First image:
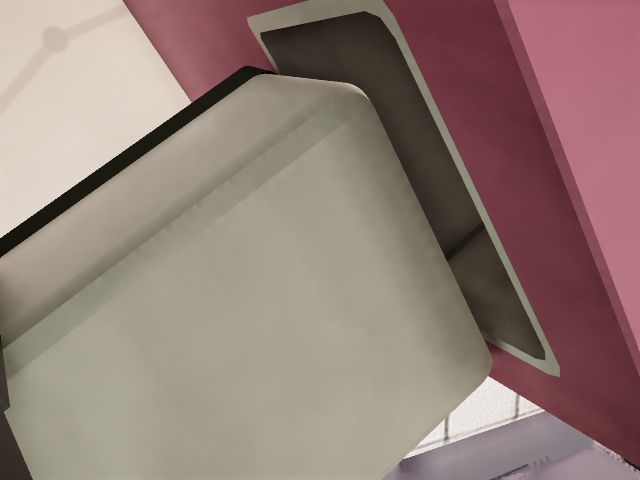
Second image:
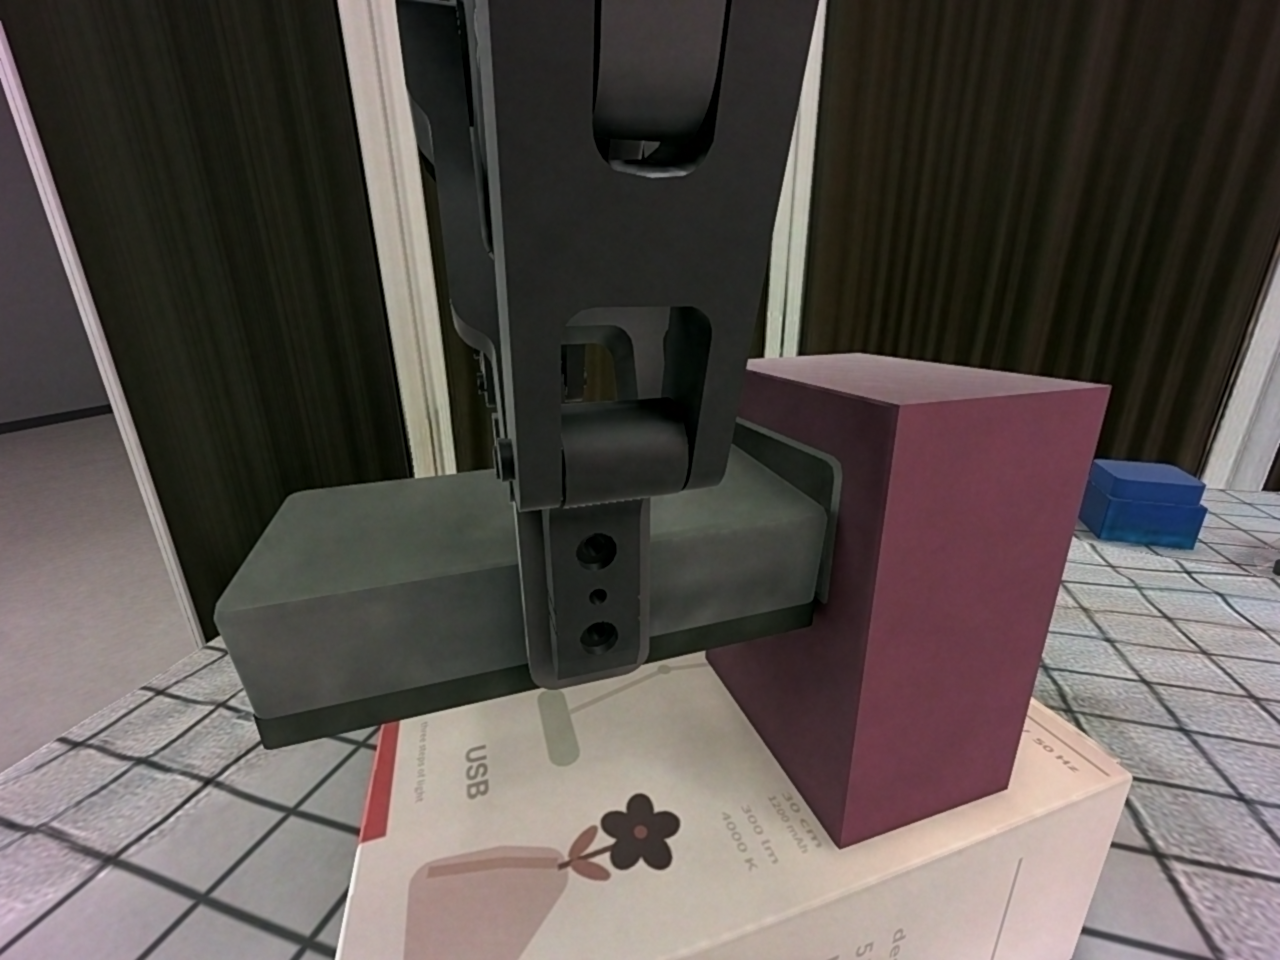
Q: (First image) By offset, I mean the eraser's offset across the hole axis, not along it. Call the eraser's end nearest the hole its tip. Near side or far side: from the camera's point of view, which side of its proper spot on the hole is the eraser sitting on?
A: Far side
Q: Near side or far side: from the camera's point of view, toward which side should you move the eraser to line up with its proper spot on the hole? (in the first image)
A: Near side
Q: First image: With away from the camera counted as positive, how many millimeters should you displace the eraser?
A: -7.1 mm
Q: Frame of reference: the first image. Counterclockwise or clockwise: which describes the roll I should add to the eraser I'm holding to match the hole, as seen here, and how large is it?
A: Counterclockwise, 4.5°.
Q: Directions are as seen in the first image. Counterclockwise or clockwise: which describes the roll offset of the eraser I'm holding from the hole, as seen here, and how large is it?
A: Clockwise, 4.5°.
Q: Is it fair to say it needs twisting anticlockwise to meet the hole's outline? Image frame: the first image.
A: Yes
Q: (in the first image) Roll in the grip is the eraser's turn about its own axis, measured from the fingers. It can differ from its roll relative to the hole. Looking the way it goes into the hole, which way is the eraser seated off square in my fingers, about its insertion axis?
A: Clockwise
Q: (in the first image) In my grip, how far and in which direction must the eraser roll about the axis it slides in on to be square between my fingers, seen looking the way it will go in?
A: 1.9° counterclockwise
